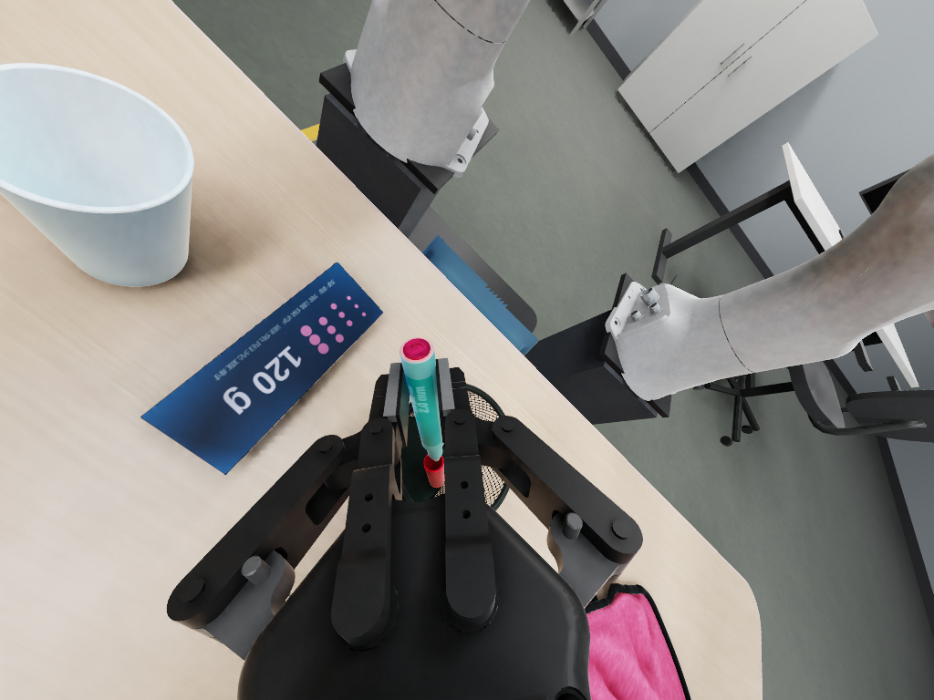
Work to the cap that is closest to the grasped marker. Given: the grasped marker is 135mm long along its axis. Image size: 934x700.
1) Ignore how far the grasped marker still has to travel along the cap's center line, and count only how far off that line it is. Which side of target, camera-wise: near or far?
Near.

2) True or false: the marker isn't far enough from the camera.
True

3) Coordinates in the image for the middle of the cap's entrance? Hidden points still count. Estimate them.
(433, 461)

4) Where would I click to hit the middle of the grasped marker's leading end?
(436, 459)

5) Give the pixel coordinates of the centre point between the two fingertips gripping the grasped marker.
(421, 382)

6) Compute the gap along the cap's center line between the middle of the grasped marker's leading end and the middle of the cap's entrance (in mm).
6.8 mm

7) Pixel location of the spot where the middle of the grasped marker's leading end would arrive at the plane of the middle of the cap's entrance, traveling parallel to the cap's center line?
(437, 462)

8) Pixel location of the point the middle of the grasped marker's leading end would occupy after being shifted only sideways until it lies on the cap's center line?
(433, 458)
